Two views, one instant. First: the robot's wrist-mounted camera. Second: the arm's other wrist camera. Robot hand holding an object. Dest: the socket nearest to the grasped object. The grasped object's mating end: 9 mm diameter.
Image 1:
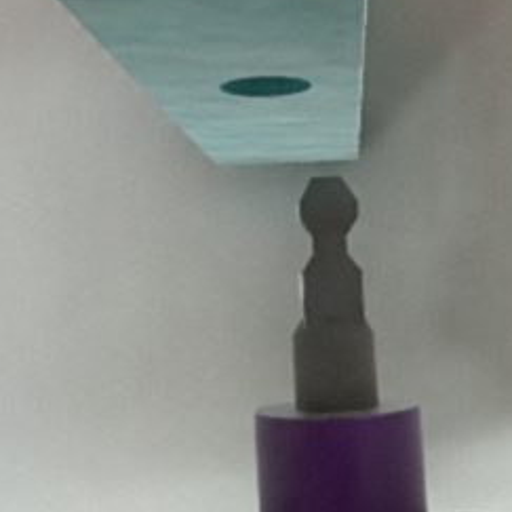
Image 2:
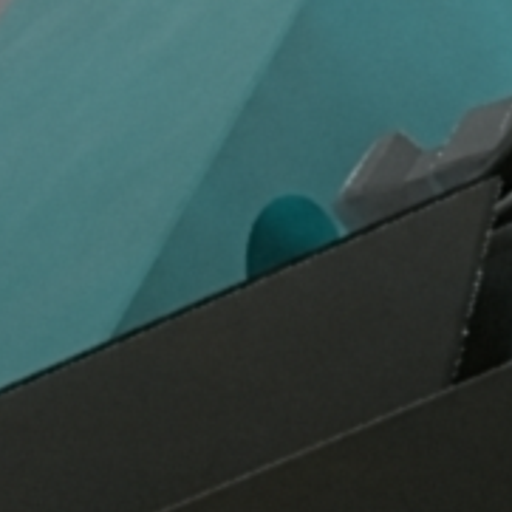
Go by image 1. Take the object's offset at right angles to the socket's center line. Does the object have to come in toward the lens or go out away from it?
out
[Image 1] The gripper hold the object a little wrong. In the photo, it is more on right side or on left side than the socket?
Right side
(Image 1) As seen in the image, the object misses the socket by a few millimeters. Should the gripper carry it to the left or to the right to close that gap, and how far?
To the left, 6.3 mm
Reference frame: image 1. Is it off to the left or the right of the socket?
right
